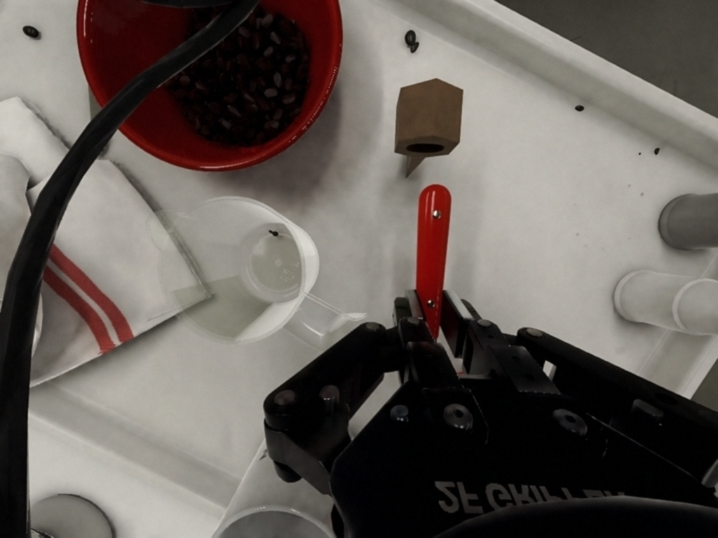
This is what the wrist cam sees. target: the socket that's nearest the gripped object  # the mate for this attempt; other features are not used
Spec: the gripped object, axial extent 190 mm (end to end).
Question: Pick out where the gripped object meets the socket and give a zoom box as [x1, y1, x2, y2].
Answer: [290, 70, 530, 310]
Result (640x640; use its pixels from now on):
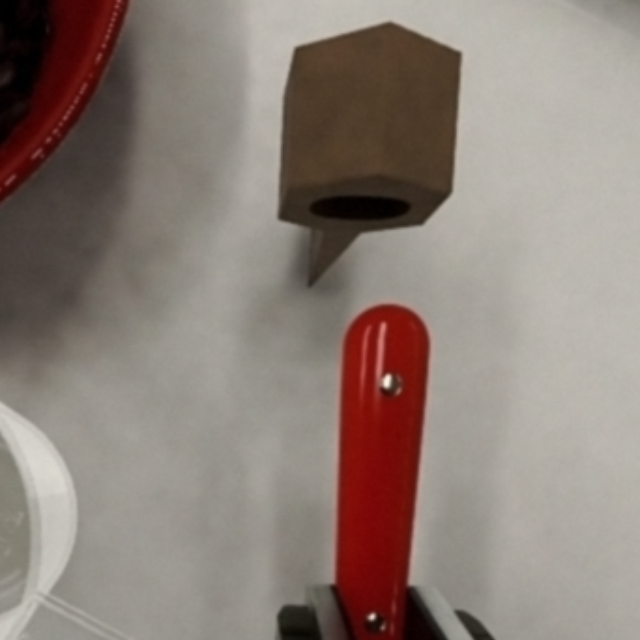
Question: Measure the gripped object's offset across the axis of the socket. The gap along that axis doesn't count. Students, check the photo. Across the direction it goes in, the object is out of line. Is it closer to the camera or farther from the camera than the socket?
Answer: Closer
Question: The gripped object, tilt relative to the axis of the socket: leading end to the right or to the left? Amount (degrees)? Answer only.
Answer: 0°
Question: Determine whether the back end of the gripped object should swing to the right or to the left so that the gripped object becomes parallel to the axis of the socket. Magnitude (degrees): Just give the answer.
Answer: 0°
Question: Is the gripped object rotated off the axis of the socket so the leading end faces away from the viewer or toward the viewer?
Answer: Toward
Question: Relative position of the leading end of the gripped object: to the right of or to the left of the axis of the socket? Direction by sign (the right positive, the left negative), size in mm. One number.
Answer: +7
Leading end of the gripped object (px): (388, 304)
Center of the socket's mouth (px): (359, 208)
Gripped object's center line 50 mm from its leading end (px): (372, 545)
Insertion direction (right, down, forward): [0.04, -1.00, -0.08]
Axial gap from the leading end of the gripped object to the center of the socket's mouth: 21 mm
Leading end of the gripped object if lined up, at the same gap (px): (353, 310)
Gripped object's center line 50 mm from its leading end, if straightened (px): (373, 547)
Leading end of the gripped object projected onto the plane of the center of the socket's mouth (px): (395, 198)
